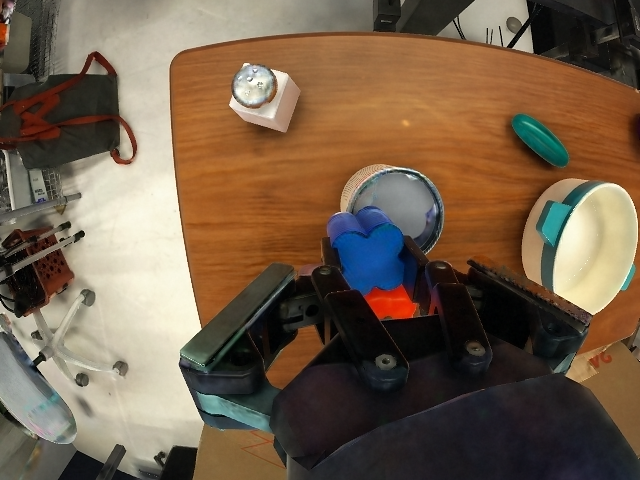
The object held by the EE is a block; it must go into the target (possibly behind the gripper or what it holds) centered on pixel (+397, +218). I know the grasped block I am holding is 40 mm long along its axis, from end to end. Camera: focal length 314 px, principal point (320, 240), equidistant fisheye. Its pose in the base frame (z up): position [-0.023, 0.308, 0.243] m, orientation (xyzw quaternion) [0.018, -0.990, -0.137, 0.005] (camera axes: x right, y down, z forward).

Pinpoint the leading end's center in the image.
(358, 237)
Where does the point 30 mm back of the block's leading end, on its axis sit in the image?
(367, 255)
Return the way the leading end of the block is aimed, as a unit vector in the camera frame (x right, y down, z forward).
[-0.04, -0.32, 0.95]
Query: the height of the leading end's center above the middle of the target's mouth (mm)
2.7 mm
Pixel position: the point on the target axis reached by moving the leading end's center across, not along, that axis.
(398, 219)
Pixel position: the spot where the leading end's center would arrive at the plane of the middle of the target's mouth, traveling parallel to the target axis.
(358, 236)
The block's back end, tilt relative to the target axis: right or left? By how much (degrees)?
Right, 2 degrees
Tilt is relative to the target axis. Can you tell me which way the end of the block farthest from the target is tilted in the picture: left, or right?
Right
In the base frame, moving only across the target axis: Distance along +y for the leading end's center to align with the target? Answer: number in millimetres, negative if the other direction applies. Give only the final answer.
-12.2
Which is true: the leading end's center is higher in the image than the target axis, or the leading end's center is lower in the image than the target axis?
Lower
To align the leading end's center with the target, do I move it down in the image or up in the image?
Up
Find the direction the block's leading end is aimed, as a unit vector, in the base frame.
[0.03, -0.05, -1.00]
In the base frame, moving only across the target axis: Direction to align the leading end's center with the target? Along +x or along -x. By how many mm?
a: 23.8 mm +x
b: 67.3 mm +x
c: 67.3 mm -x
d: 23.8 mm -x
d
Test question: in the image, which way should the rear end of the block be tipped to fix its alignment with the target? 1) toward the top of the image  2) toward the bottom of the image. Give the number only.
1
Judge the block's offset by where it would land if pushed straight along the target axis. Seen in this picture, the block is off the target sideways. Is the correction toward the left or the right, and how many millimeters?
Toward the right, 24.3 mm
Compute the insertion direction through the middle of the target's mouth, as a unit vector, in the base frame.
[0.00, 0.00, -1.00]
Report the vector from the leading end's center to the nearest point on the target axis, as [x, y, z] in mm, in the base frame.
[-23.8, -12.2, 0.0]
